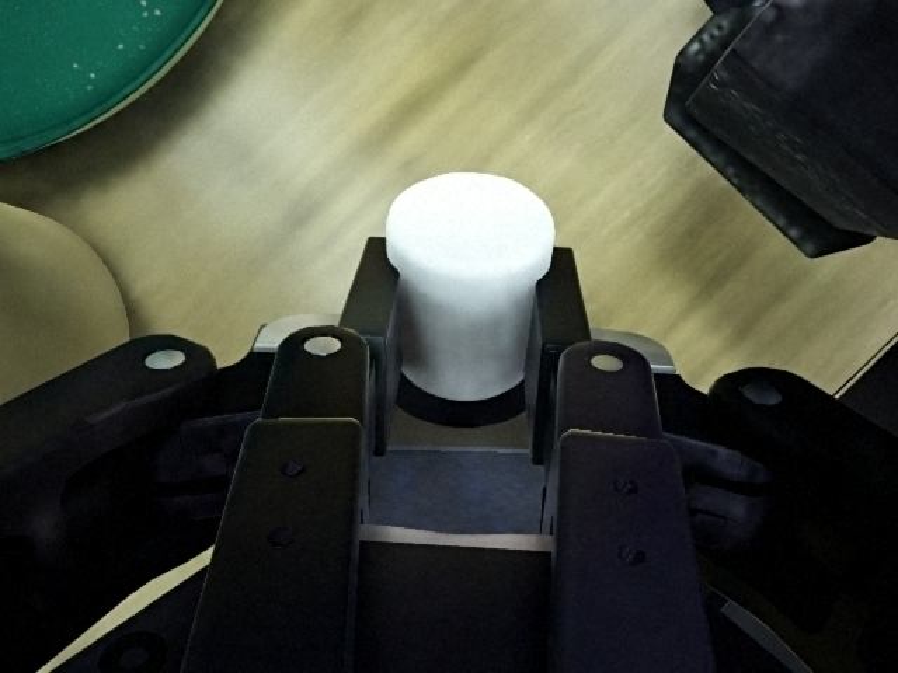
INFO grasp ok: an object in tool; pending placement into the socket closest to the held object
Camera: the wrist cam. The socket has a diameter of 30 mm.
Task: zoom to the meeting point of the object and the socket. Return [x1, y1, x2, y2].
[220, 100, 670, 550]
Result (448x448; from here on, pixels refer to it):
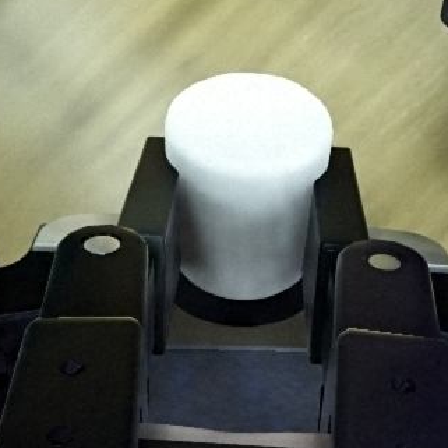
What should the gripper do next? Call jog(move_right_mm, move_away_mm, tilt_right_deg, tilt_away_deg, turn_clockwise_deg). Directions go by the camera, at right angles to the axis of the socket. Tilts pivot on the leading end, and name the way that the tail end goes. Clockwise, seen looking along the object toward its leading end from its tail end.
jog(-0.2, 4.6, 0, 16, 0)
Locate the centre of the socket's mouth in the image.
[239, 284]
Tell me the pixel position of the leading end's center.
[241, 252]
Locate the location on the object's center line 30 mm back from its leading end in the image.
[248, 126]
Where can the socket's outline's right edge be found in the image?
[313, 287]
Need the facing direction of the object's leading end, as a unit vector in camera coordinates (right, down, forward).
[-0.02, 0.71, 0.70]
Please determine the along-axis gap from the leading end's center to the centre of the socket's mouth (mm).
10 mm
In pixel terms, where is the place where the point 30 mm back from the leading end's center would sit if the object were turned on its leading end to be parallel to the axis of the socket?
[249, 103]
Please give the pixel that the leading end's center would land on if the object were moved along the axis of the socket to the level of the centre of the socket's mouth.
[239, 296]
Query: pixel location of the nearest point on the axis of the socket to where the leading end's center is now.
[241, 241]
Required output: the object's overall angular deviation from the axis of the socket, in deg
16°
